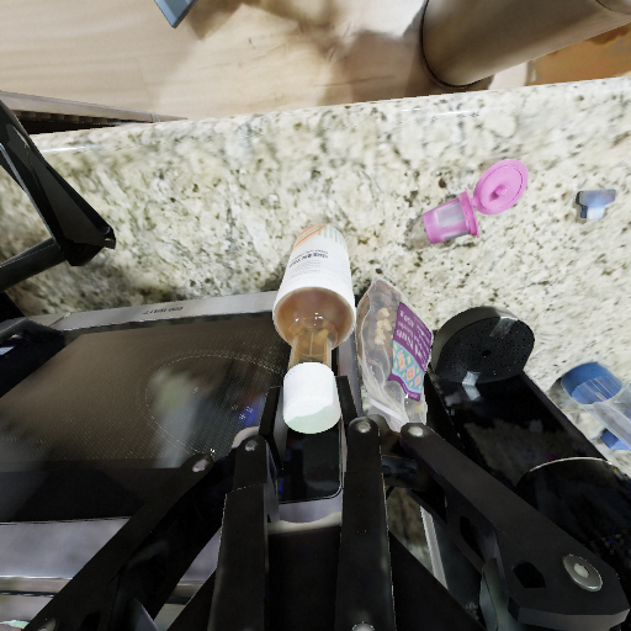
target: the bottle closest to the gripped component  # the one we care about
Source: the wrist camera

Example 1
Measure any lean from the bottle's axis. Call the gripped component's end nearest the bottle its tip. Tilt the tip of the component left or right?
Right

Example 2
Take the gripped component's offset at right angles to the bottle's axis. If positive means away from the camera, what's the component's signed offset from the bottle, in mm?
+4.0 mm

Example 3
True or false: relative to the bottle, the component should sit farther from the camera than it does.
False

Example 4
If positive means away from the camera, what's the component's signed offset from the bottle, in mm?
+4.0 mm
